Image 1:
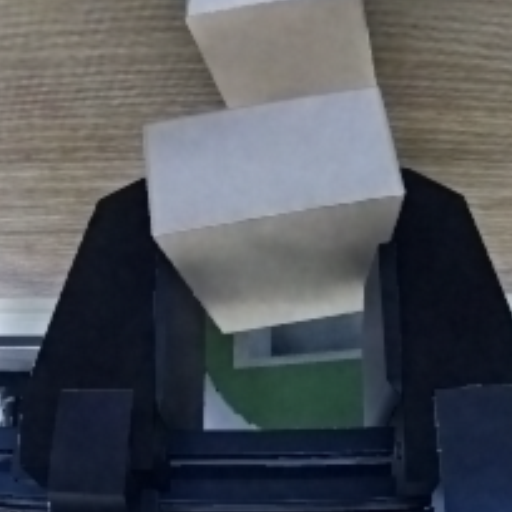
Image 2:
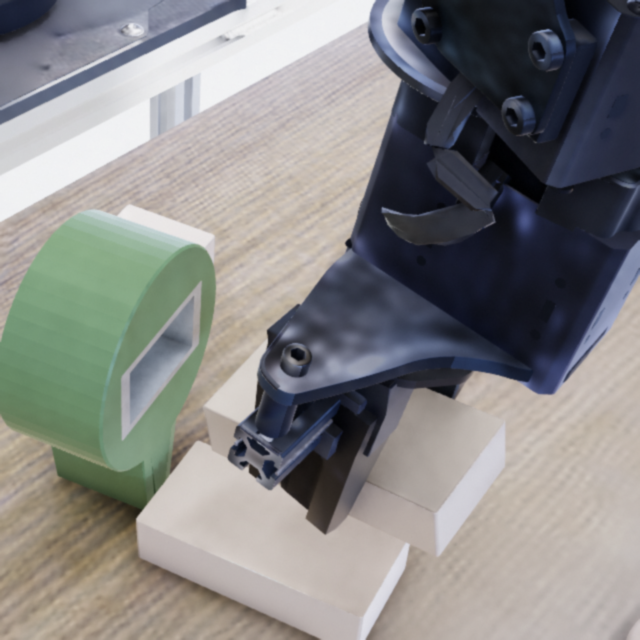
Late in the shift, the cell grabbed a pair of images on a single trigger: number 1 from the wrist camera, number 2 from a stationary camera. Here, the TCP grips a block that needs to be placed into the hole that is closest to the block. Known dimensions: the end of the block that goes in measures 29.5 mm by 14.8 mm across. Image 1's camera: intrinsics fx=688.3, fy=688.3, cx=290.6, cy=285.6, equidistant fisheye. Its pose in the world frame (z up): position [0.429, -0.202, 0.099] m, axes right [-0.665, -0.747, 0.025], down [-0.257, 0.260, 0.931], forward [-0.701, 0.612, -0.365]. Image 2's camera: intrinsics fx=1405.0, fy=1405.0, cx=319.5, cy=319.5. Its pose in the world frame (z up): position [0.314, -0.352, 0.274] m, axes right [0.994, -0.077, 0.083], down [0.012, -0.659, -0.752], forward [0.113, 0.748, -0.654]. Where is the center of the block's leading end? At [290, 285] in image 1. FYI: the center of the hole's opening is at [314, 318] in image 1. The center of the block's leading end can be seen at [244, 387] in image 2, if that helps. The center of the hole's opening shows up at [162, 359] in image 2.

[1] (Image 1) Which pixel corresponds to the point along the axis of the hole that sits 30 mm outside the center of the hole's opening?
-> [281, 268]
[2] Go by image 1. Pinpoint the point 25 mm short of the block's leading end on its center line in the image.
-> [283, 247]
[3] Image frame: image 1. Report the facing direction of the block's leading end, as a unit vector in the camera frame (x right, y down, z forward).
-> [0.05, 0.25, 0.97]
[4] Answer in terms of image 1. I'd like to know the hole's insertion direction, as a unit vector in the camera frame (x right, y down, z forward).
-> [0.24, 0.35, 0.91]
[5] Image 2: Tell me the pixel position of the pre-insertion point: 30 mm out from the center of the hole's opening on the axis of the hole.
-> [278, 402]
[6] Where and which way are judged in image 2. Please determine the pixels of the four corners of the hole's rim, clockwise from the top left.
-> [194, 295], [192, 346], [129, 425], [129, 373]
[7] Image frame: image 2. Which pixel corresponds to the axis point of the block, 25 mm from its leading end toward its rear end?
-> [334, 427]
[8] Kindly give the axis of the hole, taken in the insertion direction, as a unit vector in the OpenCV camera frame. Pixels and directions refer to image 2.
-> [-0.91, -0.32, 0.25]
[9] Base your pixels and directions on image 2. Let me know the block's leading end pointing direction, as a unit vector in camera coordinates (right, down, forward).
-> [-0.83, -0.33, 0.46]
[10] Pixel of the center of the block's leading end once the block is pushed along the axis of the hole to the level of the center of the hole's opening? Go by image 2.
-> [163, 357]
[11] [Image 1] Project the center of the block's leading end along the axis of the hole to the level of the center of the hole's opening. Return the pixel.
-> [312, 318]
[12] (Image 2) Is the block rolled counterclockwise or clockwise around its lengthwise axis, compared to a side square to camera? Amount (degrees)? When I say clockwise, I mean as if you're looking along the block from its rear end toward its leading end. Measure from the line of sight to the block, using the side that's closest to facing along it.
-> 36° clockwise
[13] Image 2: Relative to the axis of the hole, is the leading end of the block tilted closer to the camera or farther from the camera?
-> farther
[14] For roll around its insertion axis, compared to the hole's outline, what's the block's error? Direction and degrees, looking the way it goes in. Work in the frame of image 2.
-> Counterclockwise 7°
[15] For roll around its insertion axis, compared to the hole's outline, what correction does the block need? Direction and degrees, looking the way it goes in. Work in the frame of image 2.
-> Clockwise 7°
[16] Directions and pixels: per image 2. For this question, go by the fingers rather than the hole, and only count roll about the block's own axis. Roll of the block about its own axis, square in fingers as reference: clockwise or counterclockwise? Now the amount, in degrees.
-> 8° counterclockwise
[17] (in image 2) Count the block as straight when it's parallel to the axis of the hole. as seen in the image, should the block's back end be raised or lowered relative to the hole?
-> it should be raised.
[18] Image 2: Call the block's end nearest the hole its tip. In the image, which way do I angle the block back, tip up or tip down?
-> Tip down
